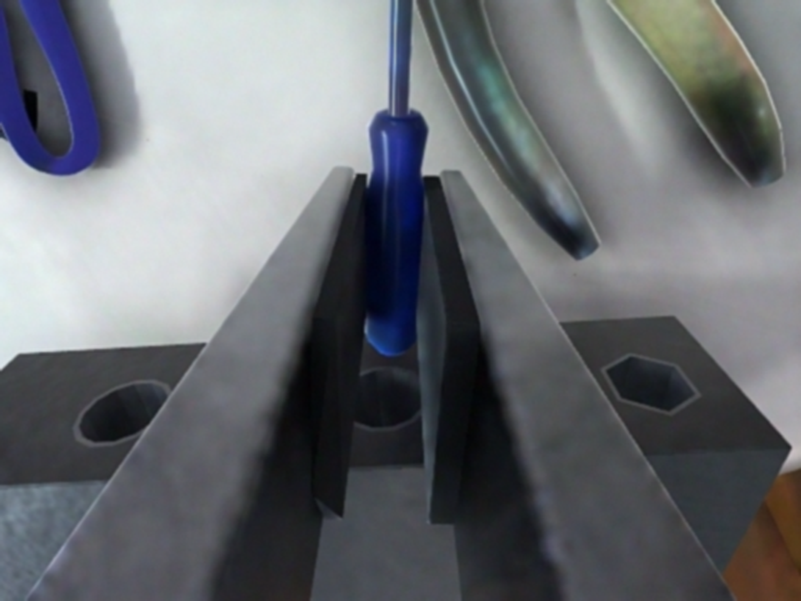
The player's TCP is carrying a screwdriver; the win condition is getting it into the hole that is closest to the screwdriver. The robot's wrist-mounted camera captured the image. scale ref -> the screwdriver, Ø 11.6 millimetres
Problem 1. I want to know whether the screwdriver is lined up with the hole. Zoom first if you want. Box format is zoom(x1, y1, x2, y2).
zoom(230, 150, 570, 490)
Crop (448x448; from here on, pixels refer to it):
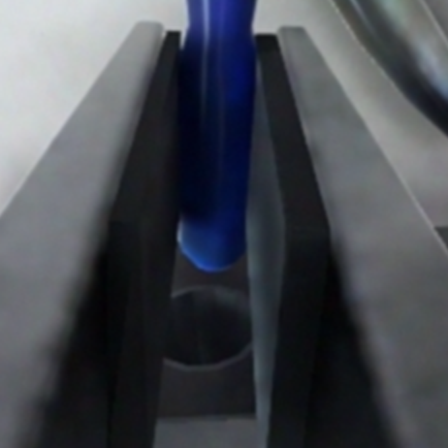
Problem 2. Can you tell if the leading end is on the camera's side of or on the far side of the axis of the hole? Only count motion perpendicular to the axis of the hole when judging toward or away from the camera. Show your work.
Leading end at [213, 253], hole at [202, 324]
Gap along the axis ≈ 4.1 mm
Pushed straight in, it lands at [215, 272]
Its miss has a component of 50.1 px away from the camera
Scale that way ≈ 4.07 px/mm
Offset = 50.1 / 4.07 = 12.3 mm
Final answer: Far side
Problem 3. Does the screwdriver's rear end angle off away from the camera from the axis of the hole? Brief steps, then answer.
Leading end at [213, 253]
30 mm back along its center line: [218, 100]
If it were straight, that would be at [198, 85]
The difference has a component of 13.3 px towards the camera
At about 2.79 px/mm, that's 13.3 / 2.79 = 4.8 mm
Its rear end leans asin(4.8 / 30) = 9° that way, so its leading end points away from the camera
Final answer: No
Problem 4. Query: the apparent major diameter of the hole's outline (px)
109
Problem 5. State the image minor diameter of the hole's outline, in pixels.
75
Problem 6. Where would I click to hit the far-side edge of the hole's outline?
[200, 289]
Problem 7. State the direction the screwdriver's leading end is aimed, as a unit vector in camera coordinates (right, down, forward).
[-0.03, 0.76, 0.65]
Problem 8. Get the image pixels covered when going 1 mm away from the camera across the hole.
4.5
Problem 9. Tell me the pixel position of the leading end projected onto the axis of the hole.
[200, 304]
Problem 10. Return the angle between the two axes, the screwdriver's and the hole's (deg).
10
